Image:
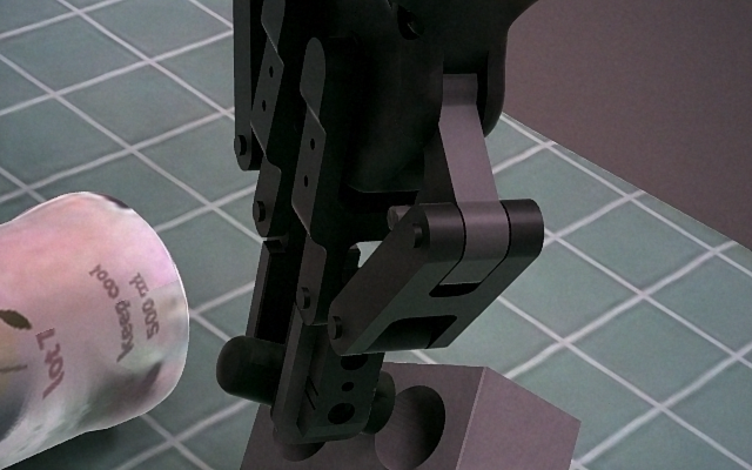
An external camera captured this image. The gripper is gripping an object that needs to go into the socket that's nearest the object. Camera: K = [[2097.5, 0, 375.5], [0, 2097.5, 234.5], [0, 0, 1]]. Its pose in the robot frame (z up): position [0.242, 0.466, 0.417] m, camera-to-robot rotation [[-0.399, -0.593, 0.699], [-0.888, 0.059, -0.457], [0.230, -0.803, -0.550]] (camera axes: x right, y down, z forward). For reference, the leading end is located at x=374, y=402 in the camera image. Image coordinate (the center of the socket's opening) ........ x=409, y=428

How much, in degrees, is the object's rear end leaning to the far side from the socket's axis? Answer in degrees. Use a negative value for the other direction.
6
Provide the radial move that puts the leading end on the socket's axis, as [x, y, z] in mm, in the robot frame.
[-8.8, -0.8, 1.8]
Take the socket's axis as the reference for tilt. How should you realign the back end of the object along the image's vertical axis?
Tilt it up
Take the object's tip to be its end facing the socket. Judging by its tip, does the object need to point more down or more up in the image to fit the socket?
down
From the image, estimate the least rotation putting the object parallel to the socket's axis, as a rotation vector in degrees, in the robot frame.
[12, -1, 1]
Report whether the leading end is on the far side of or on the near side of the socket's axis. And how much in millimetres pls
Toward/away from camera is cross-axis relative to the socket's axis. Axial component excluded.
8.9 mm to the far side
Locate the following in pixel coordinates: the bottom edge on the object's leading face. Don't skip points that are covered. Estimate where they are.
x=363, y=433
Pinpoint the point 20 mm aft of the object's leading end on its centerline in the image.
x=308, y=384
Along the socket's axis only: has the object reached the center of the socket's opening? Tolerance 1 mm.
No
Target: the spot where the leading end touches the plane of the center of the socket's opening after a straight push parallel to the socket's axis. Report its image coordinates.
x=390, y=410
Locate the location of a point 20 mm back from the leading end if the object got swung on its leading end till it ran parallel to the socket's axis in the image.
x=319, y=372
